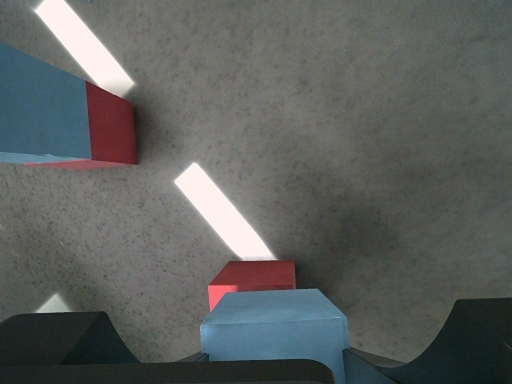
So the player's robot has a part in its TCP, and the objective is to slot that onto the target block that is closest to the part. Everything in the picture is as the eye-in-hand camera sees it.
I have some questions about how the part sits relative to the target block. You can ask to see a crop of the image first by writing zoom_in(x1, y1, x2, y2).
zoom_in(140, 164, 360, 384)
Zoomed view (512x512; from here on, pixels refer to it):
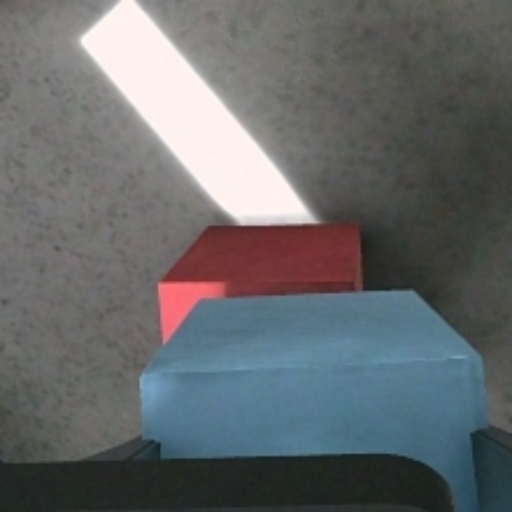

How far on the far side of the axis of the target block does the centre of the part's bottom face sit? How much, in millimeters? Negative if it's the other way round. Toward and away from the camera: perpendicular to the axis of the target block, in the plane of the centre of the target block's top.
-4.3

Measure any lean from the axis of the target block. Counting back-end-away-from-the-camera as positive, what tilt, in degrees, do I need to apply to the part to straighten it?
12 degrees

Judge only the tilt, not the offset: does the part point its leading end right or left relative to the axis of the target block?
Left

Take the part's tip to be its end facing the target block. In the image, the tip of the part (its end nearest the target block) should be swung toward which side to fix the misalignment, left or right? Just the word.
right
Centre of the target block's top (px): (260, 380)
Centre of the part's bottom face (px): (309, 408)
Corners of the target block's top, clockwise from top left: (157, 281), (355, 280), (367, 483), (170, 475)
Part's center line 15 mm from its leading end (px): (312, 431)
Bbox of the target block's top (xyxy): [157, 280, 367, 483]
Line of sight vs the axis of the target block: 31°
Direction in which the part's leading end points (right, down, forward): [0.03, 0.16, 0.99]
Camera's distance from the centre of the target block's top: 20.8 cm
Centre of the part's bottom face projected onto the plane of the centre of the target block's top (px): (313, 381)
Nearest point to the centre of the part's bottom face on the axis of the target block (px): (252, 407)
